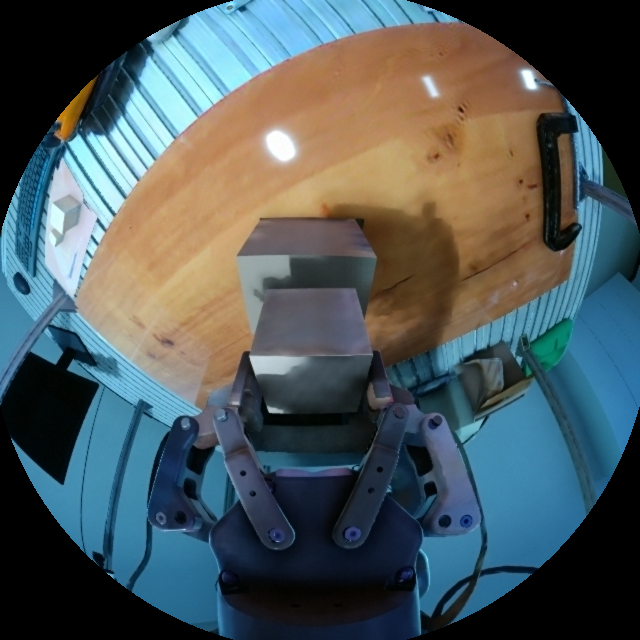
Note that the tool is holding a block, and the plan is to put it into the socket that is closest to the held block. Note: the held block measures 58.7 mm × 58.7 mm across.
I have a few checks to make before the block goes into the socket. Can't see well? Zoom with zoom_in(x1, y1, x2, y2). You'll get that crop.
zoom_in(210, 300, 410, 500)
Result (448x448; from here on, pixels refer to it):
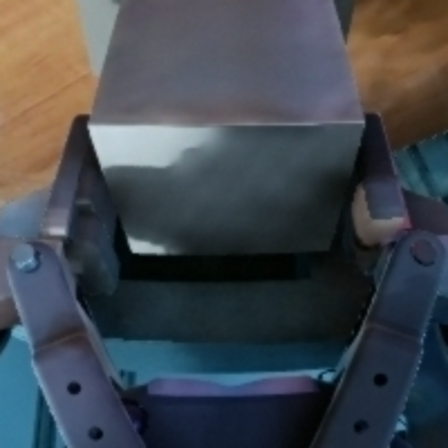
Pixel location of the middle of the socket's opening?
[207, 194]
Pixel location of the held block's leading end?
[229, 175]
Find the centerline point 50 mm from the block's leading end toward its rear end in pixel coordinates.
[226, 62]
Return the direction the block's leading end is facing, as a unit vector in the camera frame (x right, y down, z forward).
[-0.01, 0.77, 0.64]
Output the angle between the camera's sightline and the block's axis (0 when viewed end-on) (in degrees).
35.4°
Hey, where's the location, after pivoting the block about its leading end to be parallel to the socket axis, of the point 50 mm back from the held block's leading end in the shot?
[227, 66]
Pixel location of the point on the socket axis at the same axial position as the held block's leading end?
[207, 192]
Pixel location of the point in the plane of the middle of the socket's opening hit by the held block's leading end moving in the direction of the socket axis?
[229, 177]
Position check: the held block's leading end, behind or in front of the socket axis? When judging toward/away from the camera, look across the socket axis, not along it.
Behind
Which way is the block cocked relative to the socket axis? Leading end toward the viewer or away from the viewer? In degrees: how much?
Toward, 1.7°
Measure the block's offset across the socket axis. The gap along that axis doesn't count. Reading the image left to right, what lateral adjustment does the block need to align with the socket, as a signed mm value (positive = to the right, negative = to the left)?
-7.6 mm
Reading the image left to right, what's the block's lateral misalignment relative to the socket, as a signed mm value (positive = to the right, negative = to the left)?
+7.6 mm
